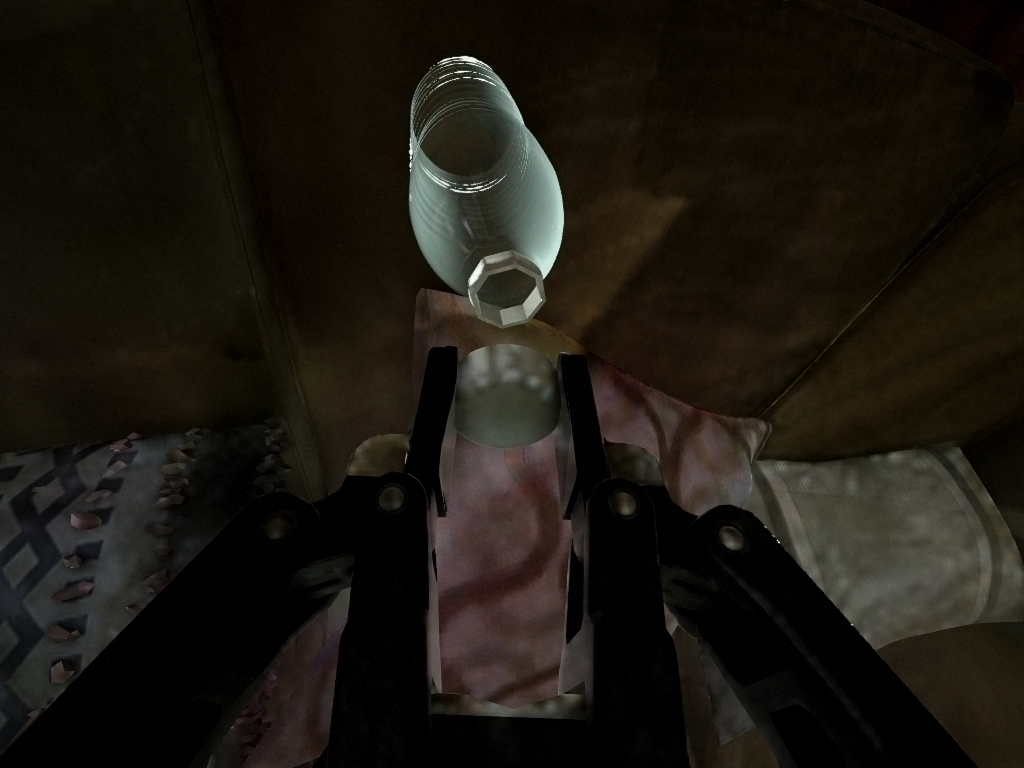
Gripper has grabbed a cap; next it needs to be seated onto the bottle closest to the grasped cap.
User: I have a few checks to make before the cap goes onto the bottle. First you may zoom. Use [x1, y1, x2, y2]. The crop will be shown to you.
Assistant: [380, 210, 650, 480]
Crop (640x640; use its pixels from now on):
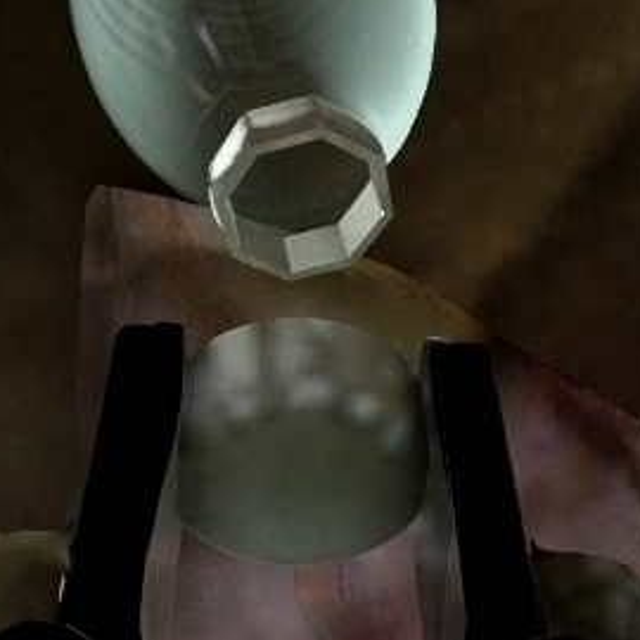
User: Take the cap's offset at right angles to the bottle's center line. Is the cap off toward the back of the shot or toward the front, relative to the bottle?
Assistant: Toward the back
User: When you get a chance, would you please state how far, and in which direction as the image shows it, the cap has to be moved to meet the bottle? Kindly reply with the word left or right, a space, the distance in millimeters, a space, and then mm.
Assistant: right 6 mm
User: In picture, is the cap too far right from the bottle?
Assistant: No
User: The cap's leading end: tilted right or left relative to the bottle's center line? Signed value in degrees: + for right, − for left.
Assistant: +7
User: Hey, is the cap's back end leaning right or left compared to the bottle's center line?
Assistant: Left
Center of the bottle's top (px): [305, 209]
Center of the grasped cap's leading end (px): [296, 412]
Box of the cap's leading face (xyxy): [167, 315, 424, 493]
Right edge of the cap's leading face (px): [425, 397]
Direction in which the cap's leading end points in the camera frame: [-0.01, -0.73, 0.69]
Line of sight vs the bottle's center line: 36 degrees
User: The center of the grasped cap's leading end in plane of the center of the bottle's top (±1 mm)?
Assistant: No
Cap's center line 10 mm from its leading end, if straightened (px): [309, 479]
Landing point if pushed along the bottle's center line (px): [264, 241]
